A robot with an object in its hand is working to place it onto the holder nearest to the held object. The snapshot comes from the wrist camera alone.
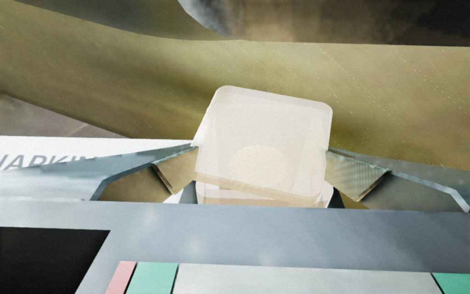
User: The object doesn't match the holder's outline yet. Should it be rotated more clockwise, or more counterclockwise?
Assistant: It should be rotated more counterclockwise.
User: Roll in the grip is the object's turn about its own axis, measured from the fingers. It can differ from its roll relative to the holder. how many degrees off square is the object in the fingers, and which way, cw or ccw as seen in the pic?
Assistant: 13° cw
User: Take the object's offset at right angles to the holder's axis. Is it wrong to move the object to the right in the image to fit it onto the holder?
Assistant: No
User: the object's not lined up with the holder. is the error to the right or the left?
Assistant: to the left
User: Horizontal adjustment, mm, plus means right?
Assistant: 0.7 mm
